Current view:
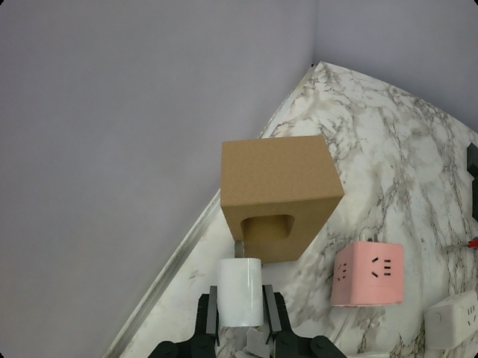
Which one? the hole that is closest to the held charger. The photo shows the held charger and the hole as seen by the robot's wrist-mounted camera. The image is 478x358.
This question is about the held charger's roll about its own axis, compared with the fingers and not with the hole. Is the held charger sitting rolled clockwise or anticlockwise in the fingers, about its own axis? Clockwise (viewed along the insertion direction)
Anticlockwise

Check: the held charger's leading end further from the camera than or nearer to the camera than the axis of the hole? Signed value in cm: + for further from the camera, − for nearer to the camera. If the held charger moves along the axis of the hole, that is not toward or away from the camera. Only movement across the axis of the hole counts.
+2.21

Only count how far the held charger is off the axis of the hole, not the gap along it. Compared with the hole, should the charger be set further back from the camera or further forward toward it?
Further forward

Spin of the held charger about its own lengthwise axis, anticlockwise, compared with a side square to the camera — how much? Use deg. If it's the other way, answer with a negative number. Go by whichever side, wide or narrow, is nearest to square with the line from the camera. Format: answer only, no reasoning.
+2.3

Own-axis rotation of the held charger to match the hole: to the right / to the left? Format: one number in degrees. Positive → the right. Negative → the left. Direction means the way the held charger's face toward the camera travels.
-2.9

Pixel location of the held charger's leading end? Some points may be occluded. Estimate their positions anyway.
x=239, y=243

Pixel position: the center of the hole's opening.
x=267, y=230

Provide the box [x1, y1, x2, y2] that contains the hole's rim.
[240, 214, 295, 242]

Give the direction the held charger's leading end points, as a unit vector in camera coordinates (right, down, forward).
[-0.02, -0.82, 0.58]

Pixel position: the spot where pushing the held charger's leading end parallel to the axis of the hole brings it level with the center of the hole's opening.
x=239, y=242
